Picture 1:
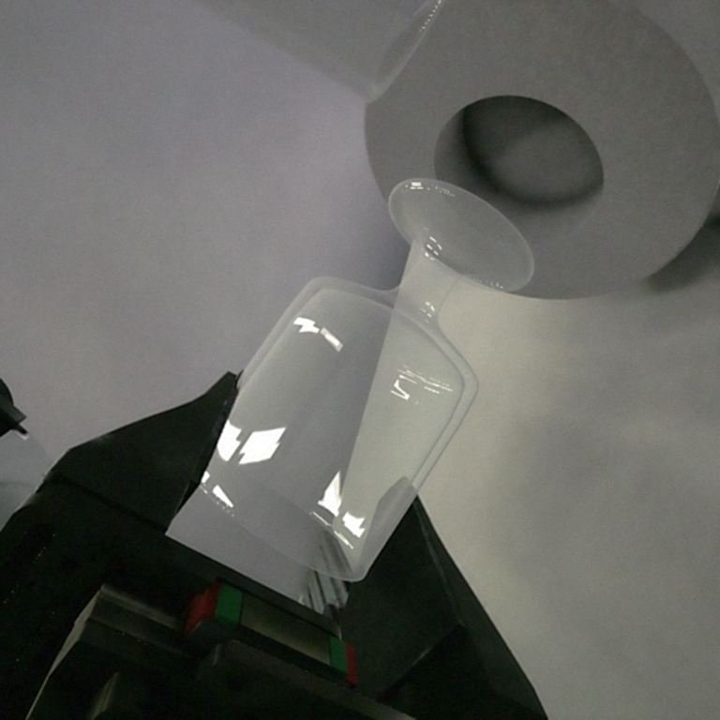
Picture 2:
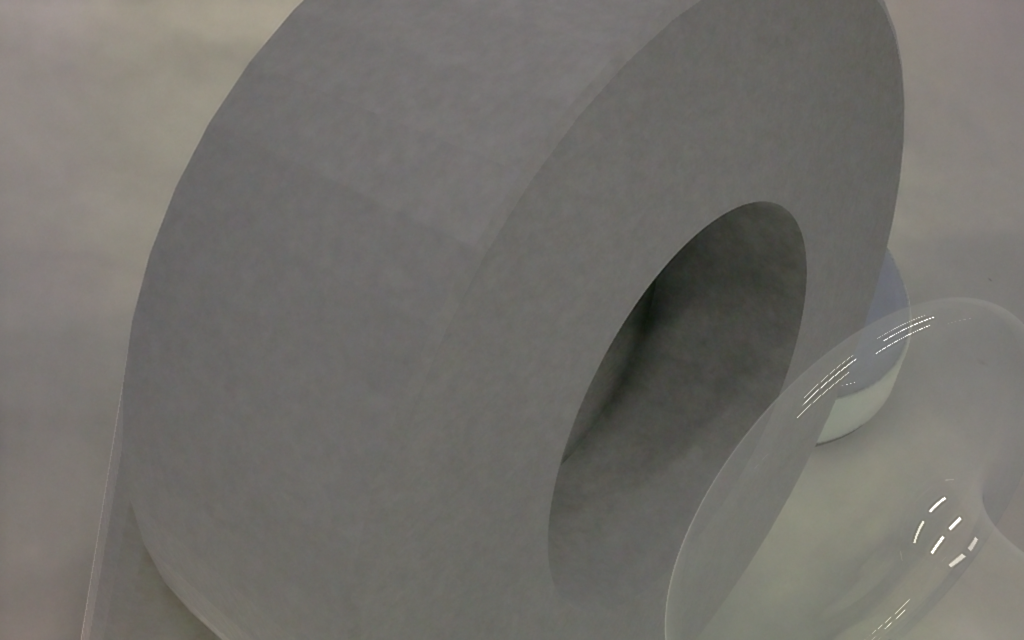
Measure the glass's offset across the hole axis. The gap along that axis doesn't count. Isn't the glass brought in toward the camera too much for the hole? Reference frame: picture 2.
Yes
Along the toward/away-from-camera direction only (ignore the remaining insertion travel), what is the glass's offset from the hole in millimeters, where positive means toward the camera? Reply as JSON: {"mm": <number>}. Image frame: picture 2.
{"mm": 8.9}
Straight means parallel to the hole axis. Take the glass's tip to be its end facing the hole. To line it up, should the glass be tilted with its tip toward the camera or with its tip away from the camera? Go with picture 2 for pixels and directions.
Tilt it 14° with its tip toward the camera.
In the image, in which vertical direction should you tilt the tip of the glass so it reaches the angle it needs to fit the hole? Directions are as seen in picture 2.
Down
